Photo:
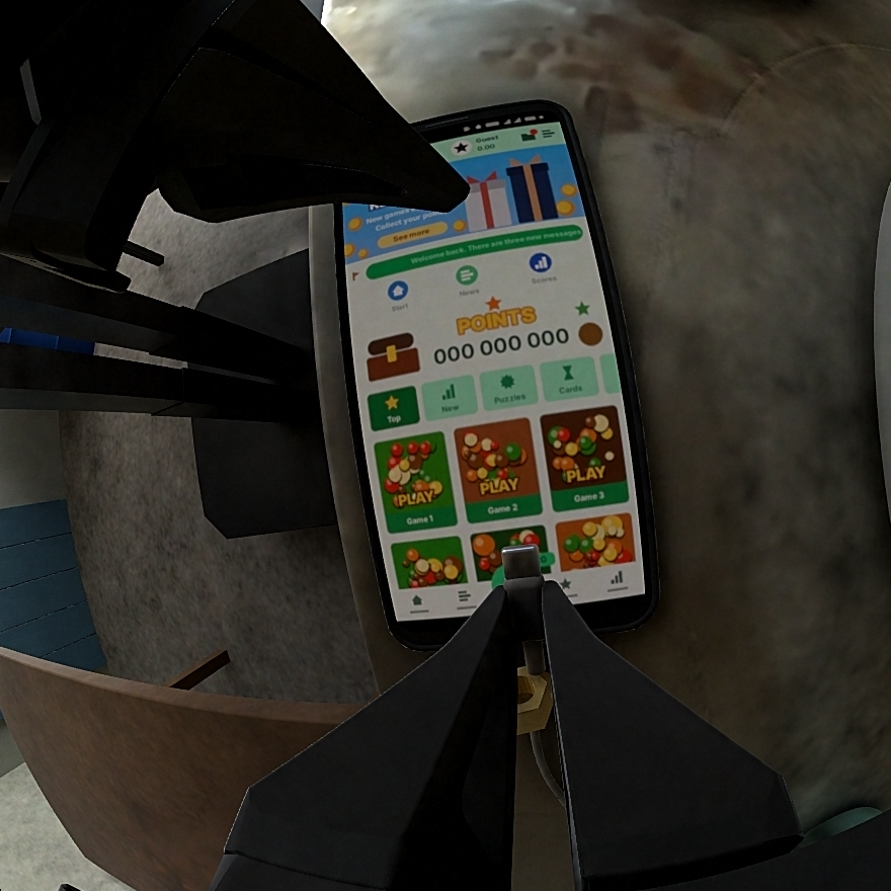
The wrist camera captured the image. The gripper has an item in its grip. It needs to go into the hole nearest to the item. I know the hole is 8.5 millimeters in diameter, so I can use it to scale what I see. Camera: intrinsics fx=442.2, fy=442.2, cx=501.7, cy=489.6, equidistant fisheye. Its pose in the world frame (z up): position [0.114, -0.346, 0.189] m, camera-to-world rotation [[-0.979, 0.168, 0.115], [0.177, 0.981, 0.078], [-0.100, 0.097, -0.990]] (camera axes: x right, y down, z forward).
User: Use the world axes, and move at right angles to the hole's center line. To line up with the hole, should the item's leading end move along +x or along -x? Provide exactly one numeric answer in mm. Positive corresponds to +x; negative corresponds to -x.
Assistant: +5.1

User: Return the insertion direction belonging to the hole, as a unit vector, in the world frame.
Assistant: [0.02, 0.85, -0.52]

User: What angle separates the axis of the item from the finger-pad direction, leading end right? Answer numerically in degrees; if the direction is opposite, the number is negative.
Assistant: 0

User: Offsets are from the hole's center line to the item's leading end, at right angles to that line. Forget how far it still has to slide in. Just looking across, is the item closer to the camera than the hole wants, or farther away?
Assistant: farther away

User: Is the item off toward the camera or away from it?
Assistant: away

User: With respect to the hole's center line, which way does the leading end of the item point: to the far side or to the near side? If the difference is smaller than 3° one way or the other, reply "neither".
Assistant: Near side

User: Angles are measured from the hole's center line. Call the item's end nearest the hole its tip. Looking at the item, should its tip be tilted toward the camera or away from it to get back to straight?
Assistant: away

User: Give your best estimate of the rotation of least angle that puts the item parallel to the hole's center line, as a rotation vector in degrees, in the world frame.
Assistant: [-15, 1, 2]

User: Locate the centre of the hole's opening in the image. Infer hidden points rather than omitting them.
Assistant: (518,689)

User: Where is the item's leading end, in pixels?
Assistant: (536,669)

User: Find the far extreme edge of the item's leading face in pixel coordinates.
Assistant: (533,663)

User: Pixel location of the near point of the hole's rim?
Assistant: (522,703)

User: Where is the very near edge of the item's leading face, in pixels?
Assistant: (538,675)

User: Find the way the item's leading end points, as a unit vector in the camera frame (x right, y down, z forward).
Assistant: [0.14, 0.92, 0.37]

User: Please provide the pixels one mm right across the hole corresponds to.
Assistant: 3.9

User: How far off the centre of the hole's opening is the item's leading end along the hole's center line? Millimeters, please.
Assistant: 2.2 mm

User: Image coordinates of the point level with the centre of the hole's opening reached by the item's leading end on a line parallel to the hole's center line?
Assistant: (537,673)

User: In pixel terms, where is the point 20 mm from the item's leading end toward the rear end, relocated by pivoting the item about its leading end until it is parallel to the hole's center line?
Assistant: (525,625)
